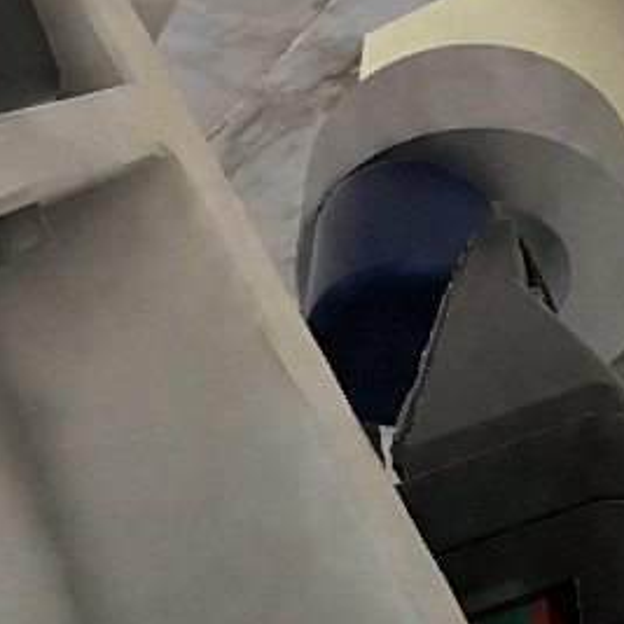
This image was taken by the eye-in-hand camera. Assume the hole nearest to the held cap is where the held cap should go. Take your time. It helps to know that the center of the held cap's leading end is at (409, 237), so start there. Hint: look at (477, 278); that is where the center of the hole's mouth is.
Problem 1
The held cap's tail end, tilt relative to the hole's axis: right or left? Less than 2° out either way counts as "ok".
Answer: ok
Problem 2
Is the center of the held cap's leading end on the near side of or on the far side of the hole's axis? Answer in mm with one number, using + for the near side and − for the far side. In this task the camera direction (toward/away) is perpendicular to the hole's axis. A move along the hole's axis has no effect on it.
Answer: 8.3
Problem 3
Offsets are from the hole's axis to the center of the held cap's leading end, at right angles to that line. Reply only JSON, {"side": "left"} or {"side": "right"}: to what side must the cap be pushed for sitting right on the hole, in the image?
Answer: {"side": "right"}
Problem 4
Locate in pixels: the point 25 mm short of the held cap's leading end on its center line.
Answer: (404, 352)
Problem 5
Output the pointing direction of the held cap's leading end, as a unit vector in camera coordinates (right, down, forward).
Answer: [-0.04, -0.44, 0.90]
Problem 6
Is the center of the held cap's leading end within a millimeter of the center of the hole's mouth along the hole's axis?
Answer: Yes
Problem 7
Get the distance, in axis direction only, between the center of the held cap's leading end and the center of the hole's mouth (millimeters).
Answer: 0.9 mm
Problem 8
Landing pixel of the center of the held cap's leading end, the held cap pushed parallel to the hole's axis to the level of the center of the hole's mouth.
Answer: (409, 233)
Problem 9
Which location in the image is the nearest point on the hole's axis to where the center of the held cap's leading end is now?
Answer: (477, 282)
